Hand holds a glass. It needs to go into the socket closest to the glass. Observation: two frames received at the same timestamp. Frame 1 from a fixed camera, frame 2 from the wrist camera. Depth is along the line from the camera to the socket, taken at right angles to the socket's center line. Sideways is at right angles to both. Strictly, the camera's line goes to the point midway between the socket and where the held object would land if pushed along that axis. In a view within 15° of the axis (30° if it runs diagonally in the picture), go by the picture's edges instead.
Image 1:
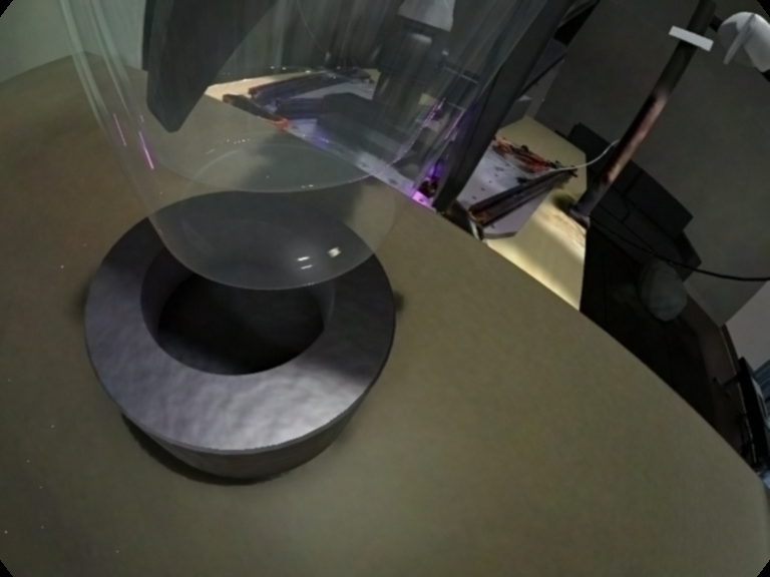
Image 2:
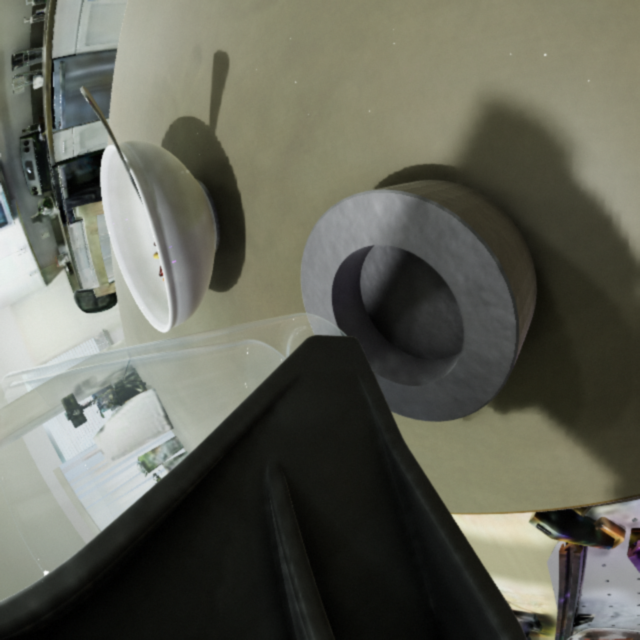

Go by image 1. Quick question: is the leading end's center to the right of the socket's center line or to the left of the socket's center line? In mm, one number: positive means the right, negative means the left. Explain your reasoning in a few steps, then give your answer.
Leading end at (275, 193), socket at (236, 282)
Gap along the axis ≈ 32.5 mm
Pushed straight in, it lands at (268, 293)
Its miss has a component of 31.8 px to the right
Scale that way ≈ 3.51 px/mm
Offset = 31.8 / 3.51 = 9.1 mm
Final answer: 9.1

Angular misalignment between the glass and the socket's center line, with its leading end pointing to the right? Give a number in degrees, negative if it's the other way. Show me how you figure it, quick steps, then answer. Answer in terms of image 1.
Leading end at (275, 193)
30 mm back along its center line: (286, 50)
If it were straight, that would be at (300, 48)
The difference has a component of 14.8 px to the left
At about 6.2 px/mm, that's 14.8 / 6.2 = 2.4 mm
Its back end leans asin(2.4 / 30) = 5° that way, so its leading end points to the right
Final answer: 5

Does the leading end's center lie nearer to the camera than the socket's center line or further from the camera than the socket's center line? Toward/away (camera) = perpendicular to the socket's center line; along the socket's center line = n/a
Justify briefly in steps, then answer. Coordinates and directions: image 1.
Image 1: leading end at (275, 193), socket at (236, 282)
Image 2: leading end at (325, 384), socket at (390, 320)
Let g be the gap along the axis, d the offset away from image 1's camera, and s the offset to the right in image 1
s ≈ 9.1 mm
In image 1 it looks 17.6 mm out along the axis: 0.66 g + 0.75 d - 0.06 s = 17.6
In image 2 it looks 28.9 mm out along the axis: 0.67 g - 0.5 d + 0.54 s = 28.9
Solving: g = 32.5 mm, d = -4.4 mm
Final answer: Nearer

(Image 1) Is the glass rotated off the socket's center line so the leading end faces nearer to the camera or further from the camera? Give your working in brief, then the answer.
If it were straight, the glass would be seen about 56° from end-on
It's seen about 51° from end-on
Its back end leans 56 - 51 = 5° nearer to the camera, so its leading end points further from the camera
Final answer: Further
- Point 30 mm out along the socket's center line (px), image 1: (234, 191)
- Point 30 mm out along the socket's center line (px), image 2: (338, 362)
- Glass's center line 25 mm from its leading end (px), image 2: (262, 420)
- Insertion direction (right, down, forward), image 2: [0.67, -0.42, 0.61]
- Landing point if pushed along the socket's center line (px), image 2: (381, 338)

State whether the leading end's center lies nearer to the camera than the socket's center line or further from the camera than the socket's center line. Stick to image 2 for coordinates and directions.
Further

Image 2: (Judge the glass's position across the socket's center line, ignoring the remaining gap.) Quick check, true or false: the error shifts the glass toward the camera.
False
